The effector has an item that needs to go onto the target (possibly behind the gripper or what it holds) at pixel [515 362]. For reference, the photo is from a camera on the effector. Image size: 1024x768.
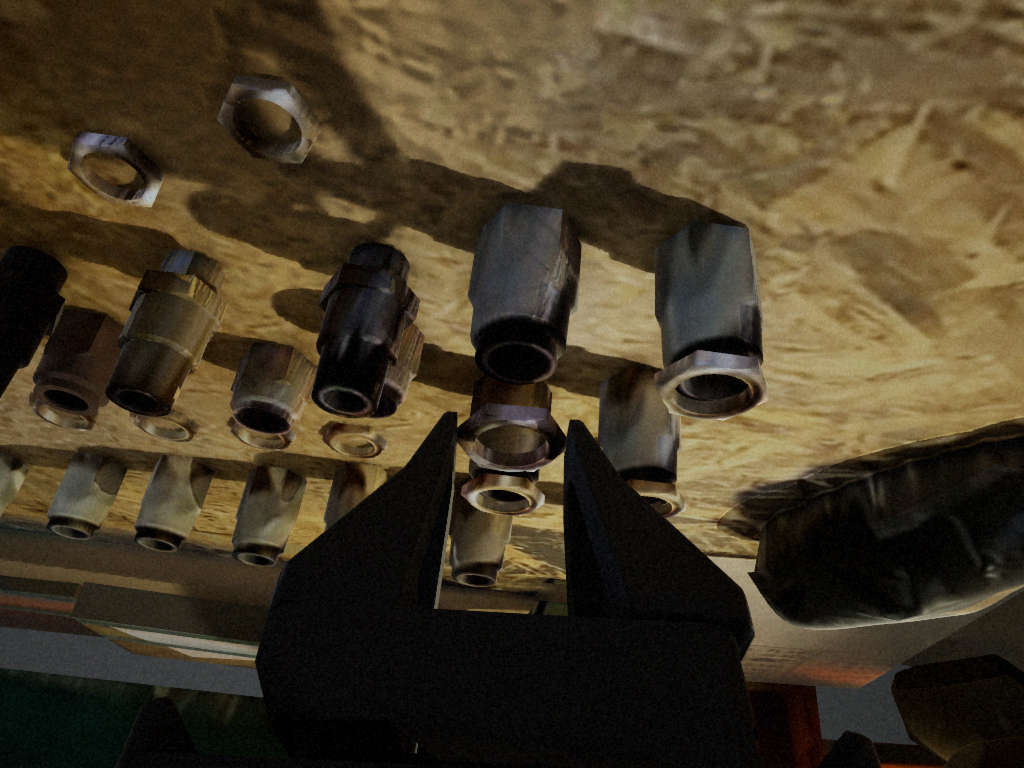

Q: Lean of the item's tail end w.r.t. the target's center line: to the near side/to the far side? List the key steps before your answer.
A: If it were straight, the item would be seen about 62° from end-on
It's seen about 57° from end-on
Its tail end leans 62 - 57 = 5° to the near side, so its leading end points to the far side
Answer: near side

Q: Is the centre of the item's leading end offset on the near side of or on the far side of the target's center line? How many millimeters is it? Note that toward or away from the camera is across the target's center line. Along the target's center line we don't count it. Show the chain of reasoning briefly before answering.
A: Leading end at (511, 433), target at (515, 362)
Gap along the axis ≈ 14.9 mm
Pushed straight on, it lands at (517, 385)
Its miss has a component of 22.3 px to the far side
Scale that way ≈ 2.06 px/mm
Offset = 22.3 / 2.06 = 10.8 mm
Answer: far side, 10.8 mm
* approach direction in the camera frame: [0.10, -0.84, 0.53]
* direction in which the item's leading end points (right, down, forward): [0.04, -0.80, 0.60]
